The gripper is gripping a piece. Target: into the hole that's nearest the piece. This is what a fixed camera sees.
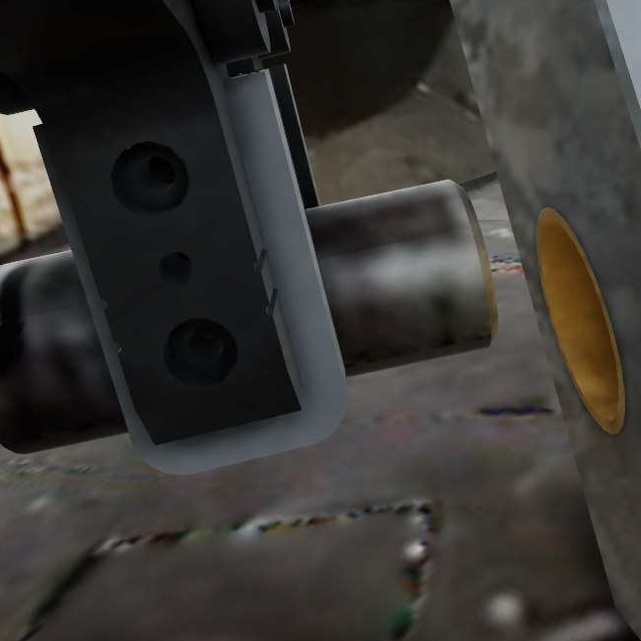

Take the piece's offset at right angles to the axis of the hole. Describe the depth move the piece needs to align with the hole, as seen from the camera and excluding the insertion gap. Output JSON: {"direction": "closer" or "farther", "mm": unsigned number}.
{"direction": "closer", "mm": 8}
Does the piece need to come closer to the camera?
Yes.
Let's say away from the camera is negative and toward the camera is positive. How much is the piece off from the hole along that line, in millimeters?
-8 mm
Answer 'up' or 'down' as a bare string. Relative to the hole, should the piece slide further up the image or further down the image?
down
